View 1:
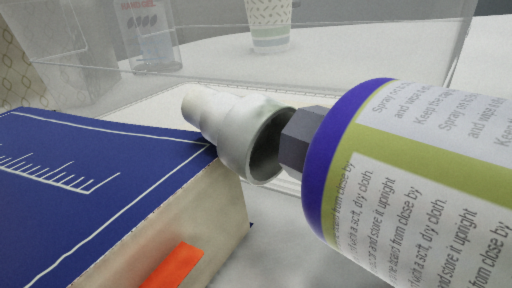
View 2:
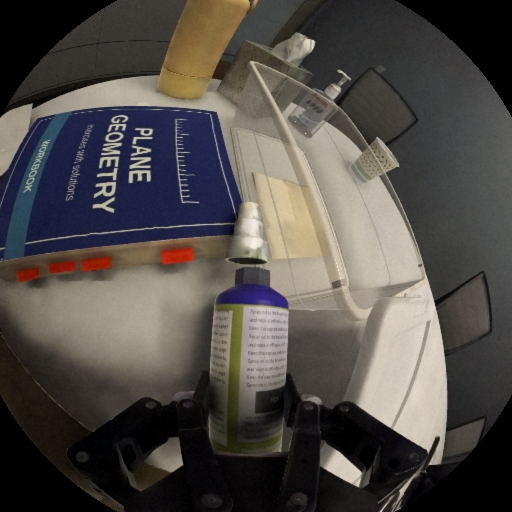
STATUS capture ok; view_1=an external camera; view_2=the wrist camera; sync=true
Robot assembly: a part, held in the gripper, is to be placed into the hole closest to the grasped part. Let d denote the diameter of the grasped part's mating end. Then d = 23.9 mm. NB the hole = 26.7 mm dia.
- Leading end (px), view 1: (303, 140)
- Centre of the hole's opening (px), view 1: (275, 147)
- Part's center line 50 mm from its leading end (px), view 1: (469, 204)
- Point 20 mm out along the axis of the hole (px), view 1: (323, 173)
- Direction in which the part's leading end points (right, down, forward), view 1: [-0.68, -0.31, 0.67]
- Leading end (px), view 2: (253, 272)
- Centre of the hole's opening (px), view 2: (246, 261)
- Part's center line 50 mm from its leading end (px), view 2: (249, 343)
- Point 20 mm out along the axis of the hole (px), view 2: (244, 288)
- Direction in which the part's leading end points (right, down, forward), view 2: [0.05, -0.93, 0.36]
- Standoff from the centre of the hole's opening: 0.8 cm
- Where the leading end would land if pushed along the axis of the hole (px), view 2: (254, 261)
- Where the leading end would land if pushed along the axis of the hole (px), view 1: (284, 131)

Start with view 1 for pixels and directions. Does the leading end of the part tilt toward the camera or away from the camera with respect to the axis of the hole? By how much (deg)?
Away, 9 deg

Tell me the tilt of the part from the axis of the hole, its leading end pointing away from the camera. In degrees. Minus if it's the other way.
9

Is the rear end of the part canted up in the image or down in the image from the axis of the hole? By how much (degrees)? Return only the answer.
Up, 5 deg

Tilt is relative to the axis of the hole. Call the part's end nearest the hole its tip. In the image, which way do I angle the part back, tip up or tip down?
Tip up

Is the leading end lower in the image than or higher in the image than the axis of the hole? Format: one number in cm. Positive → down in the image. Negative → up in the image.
-0.6

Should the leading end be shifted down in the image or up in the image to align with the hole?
Down

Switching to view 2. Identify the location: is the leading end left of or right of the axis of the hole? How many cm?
Right, 0.6 cm

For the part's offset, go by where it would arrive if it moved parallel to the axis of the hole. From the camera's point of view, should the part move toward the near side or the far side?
Toward the far side.
